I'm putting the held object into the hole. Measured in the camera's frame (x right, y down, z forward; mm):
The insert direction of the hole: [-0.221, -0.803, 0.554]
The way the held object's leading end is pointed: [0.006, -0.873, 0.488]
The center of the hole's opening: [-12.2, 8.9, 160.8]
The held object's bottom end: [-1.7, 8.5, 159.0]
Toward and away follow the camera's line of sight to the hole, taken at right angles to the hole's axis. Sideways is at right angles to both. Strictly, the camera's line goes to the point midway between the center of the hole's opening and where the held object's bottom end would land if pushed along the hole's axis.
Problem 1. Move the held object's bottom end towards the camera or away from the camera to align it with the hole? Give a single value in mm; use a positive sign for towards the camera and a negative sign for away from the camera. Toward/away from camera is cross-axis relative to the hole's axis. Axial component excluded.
-0.9
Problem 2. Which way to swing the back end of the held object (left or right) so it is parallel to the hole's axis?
right
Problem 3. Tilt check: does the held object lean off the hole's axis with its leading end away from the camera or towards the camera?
towards
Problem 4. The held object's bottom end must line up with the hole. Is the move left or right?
left
